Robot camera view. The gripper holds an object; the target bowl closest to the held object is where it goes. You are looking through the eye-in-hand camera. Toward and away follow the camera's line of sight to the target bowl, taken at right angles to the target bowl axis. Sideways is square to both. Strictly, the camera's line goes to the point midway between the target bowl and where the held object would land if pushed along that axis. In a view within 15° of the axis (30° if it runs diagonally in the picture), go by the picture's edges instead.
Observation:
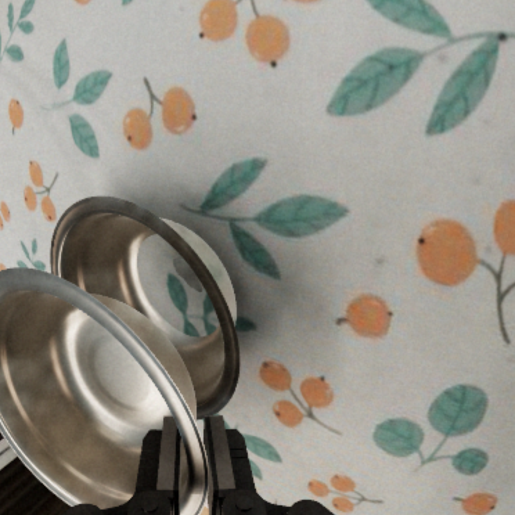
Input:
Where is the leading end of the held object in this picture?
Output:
x=123, y=373

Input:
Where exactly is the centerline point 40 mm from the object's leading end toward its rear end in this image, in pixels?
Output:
x=68, y=417

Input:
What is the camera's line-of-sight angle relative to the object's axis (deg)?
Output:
49 degrees

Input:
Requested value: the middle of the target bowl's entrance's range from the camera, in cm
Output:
19.6 cm

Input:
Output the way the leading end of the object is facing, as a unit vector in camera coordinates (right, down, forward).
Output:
[0.47, -0.33, 0.82]

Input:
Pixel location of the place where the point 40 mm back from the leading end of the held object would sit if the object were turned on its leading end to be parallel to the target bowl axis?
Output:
x=62, y=422

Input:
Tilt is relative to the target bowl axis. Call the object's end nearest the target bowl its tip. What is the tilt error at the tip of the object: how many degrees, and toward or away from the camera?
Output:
13° away from the camera
